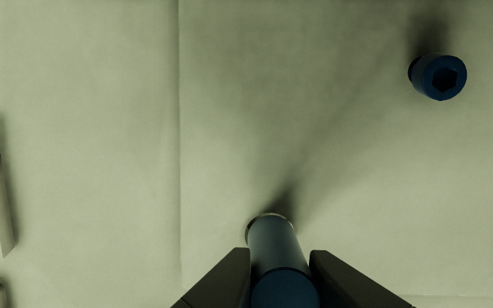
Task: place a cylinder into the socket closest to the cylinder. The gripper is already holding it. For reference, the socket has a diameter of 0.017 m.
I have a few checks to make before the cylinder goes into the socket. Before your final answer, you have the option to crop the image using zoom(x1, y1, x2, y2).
zoom(180, 138, 350, 308)
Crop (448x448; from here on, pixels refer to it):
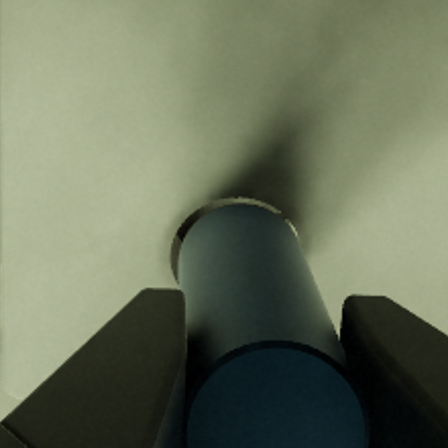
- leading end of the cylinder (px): x=240, y=263
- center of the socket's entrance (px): x=235, y=256
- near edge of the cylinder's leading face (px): x=231, y=202
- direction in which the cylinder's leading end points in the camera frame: [0.00, -0.09, 1.00]
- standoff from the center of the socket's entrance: 5.1 mm
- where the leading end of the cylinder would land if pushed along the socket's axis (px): x=237, y=243
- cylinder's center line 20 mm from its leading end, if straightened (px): x=254, y=356
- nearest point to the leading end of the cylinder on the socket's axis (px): x=238, y=276
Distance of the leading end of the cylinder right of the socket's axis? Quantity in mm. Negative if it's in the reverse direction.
0.5
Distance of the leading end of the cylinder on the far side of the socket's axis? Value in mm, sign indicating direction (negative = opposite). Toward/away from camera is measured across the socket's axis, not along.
-1.9
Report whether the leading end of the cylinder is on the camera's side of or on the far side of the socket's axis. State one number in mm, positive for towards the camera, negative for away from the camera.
1.9
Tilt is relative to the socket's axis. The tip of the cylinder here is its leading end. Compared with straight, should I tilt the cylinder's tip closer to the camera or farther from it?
Closer to the camera.
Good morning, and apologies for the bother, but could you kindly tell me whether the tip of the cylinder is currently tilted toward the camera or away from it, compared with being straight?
Away
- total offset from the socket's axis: 2.0 mm
